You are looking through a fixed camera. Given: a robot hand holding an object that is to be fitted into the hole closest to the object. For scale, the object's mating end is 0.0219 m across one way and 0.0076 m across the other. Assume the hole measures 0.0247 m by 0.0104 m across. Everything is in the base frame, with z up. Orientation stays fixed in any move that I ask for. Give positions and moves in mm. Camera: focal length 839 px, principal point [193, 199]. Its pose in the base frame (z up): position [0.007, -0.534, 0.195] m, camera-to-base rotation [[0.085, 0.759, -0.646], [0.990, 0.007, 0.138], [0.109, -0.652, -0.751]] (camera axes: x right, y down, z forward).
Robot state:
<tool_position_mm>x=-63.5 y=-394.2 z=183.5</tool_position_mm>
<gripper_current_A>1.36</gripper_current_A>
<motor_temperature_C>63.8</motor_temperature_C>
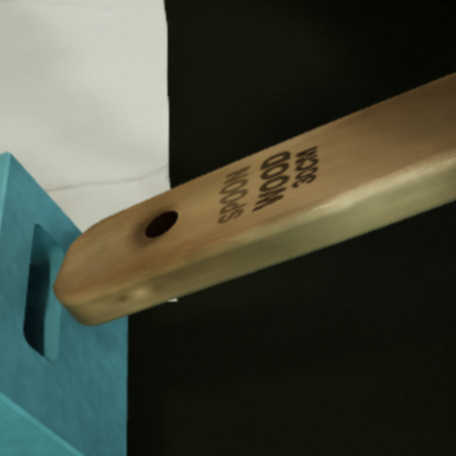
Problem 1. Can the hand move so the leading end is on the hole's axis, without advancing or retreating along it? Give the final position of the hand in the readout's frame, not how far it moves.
x=-63.1 y=-394.4 z=183.7
